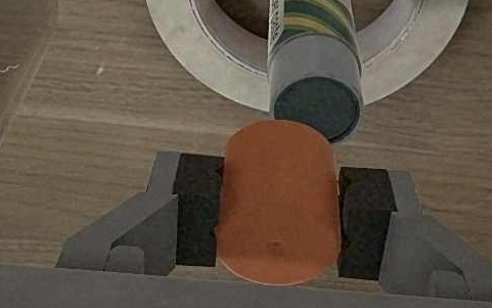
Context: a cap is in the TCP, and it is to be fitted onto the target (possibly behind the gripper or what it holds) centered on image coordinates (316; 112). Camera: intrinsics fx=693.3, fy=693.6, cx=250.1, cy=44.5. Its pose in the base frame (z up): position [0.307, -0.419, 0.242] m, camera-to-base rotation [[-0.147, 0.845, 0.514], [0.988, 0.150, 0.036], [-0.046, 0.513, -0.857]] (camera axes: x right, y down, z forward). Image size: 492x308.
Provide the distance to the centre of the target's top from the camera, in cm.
17.9 cm
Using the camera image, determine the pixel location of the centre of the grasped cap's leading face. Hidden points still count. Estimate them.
[278, 162]
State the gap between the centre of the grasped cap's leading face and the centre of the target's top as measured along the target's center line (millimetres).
20
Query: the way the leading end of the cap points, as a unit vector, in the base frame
[-0.08, -0.01, -1.00]
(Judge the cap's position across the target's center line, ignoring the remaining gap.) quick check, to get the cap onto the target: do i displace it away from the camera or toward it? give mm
away from the camera, 1 mm
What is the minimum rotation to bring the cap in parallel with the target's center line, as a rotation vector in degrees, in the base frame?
[1, -5, 0]
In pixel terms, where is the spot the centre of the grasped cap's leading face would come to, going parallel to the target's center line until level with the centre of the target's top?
[279, 111]
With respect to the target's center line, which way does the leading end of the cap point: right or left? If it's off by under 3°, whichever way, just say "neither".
neither
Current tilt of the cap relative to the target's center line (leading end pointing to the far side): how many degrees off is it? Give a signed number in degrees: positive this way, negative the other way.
-5
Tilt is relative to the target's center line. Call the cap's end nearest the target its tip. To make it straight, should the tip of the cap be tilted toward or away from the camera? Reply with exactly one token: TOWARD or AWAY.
AWAY
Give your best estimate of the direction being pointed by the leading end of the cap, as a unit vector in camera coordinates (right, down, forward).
[0.05, -0.58, 0.81]
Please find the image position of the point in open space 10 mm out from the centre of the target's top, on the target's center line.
[318, 137]
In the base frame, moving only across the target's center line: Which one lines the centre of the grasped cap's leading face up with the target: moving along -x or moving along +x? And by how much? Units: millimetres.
1 mm -x
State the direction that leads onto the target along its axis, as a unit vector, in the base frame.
[0.00, 0.00, -1.00]
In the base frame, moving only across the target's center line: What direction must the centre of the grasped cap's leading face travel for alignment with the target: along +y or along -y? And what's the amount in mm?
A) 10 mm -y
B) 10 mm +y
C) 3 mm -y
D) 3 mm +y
B
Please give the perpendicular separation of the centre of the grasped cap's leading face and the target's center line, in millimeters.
10
